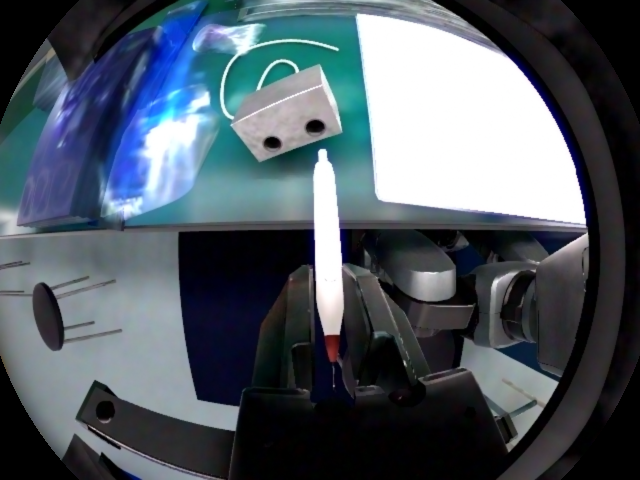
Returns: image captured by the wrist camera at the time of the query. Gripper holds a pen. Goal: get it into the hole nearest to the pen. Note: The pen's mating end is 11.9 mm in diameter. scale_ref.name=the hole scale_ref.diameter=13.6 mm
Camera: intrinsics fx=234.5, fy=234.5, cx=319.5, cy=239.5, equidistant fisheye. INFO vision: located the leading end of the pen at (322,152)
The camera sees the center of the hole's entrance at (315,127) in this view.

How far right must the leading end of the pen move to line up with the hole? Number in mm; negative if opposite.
-4

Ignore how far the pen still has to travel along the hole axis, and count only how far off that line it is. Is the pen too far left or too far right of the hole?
right

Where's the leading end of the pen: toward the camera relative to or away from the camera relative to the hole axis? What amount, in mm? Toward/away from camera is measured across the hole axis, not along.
Away, 1 mm

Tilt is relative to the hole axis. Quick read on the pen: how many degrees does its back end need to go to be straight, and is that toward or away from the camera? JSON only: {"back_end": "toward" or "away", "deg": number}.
{"back_end": "toward", "deg": 2}

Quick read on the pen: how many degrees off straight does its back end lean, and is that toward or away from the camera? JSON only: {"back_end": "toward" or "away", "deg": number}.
{"back_end": "away", "deg": 2}
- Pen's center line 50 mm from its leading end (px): (325,216)
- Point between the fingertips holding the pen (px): (328,268)
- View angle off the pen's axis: 40°
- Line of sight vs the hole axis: 32°
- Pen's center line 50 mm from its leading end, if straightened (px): (326,213)
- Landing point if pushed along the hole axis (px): (320,128)
